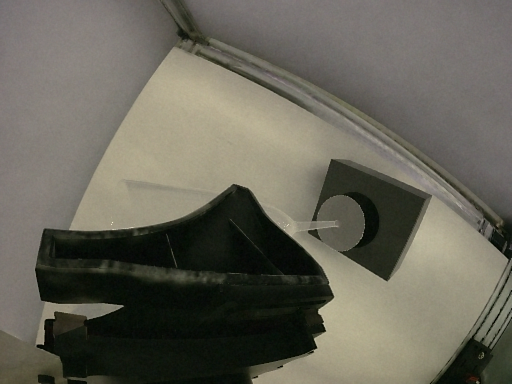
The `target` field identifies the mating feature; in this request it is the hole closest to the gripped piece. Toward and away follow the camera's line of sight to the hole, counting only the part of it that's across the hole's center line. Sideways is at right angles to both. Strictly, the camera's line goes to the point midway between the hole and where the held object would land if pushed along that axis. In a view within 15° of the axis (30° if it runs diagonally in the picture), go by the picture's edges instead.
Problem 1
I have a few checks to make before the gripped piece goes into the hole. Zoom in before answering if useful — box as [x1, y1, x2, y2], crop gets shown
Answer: [220, 120, 400, 300]
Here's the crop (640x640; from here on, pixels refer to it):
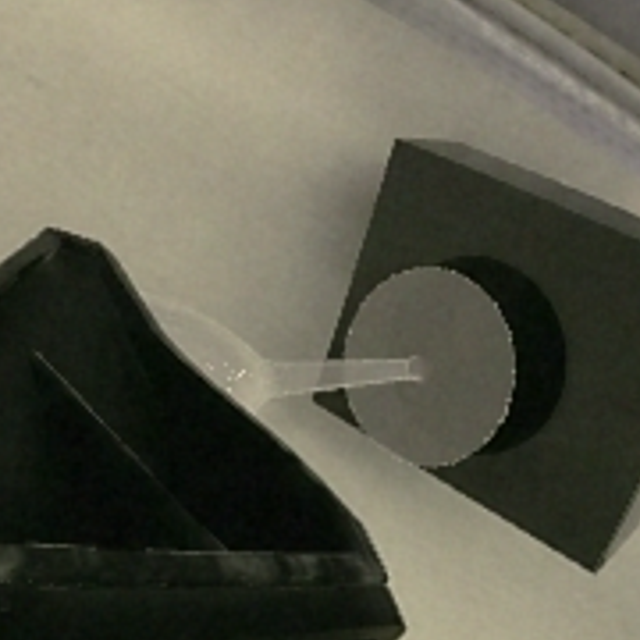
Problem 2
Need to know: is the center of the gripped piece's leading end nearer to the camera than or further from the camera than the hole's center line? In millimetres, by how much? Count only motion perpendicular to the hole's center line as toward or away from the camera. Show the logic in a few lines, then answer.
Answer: Leading end at [426, 367], hole at [473, 356]
Gap along the axis ≈ 7.3 mm
Pushed straight in, it lands at [438, 363]
Its miss has a component of 35.3 px further from the camera
Scale that way ≈ 3.03 px/mm
Offset = 35.3 / 3.03 = 11.7 mm
Answer: 11.7 mm further
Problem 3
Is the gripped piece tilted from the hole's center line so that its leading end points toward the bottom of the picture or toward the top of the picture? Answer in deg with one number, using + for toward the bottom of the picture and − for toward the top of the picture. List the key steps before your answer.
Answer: Leading end at [426, 367]
50 mm back along its center line: [324, 375]
If it were straight, that would be at [329, 401]
The difference has a component of 26.4 px toward the top of the picture
At about 4.1 px/mm, that's 26.4 / 4.1 = 6.4 mm
Its tail end leans asin(6.4 / 50) = 7° that way, so its leading end points toward the bottom of the picture
Answer: +7
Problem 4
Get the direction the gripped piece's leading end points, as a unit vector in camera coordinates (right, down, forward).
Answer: [0.74, 0.05, 0.67]
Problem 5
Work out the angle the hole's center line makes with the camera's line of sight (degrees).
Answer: 27
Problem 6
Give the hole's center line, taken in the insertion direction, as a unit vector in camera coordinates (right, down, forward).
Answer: [0.72, -0.07, 0.69]
